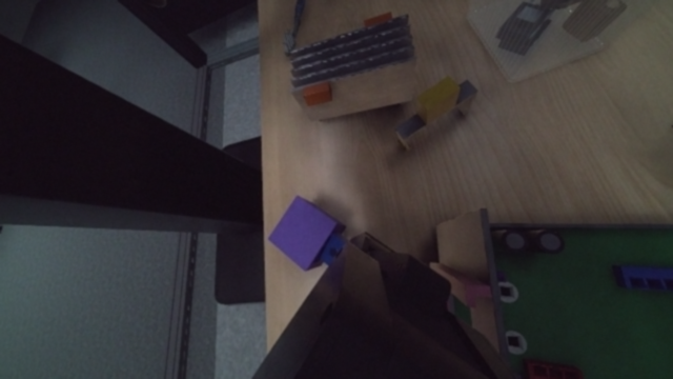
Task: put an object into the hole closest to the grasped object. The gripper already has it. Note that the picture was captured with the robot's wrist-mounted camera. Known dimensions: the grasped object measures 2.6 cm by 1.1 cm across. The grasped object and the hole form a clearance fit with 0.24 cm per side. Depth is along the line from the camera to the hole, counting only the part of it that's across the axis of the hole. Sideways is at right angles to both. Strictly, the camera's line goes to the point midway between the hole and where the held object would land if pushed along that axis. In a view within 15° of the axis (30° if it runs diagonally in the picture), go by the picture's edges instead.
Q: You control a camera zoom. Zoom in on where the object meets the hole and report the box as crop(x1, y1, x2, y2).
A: crop(260, 190, 370, 300)
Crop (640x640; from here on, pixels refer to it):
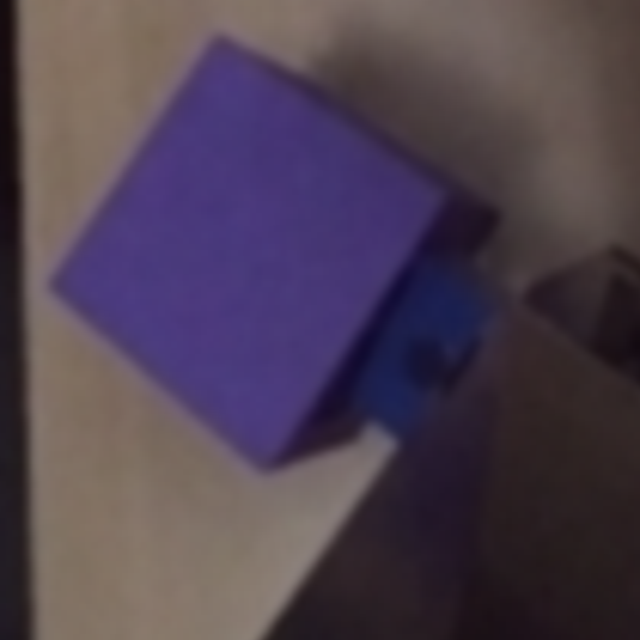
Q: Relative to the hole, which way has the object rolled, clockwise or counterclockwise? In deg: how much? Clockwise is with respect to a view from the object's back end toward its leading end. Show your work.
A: Across its leading end, its midline runs from [370, 394] to [443, 251]
Matched to the hole, that would run from [359, 394] to [454, 253]
So it's rolled about 14° counterclockwise
So: Counterclockwise, 14°
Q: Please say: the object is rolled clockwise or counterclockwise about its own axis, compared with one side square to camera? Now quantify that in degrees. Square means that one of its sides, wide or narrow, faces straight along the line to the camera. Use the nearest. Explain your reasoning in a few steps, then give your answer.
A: Across its leading end, its midline runs from [370, 394] to [443, 251]
Square to the camera, that would run from [351, 391] to [460, 258]
So it's rolled about 26° counterclockwise
So: Counterclockwise, 26°
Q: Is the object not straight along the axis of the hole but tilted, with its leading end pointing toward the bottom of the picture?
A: No
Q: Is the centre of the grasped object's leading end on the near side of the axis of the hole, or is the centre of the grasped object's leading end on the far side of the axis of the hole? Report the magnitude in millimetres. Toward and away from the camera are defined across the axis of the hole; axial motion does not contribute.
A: Can't tell exactly from this view: probably between 13.0 mm to the near side and 4.0 mm to the far side. A closer look or another angle would help.
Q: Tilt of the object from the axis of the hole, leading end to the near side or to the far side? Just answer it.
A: Far side
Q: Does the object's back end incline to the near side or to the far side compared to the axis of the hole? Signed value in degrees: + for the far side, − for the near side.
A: -14
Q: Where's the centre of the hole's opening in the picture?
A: [382, 335]
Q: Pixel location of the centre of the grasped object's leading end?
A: [407, 323]
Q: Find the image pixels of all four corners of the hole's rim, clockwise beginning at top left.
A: [423, 249], [450, 253], [344, 415], [308, 425]
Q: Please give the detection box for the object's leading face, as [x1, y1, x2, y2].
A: [348, 251, 463, 398]
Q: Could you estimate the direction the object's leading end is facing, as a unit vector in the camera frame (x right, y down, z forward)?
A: [-0.69, -0.44, 0.57]
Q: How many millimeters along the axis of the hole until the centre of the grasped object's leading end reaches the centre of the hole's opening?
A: 2.0 mm
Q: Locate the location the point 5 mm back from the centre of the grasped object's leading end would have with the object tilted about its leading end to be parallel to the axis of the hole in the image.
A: [432, 343]
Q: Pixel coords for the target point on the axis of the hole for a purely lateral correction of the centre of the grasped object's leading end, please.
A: [392, 343]
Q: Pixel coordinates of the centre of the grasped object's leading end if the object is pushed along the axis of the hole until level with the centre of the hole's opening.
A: [396, 316]
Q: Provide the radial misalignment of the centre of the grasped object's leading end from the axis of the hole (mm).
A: 3.7 mm
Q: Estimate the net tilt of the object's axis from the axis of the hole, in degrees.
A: 14°
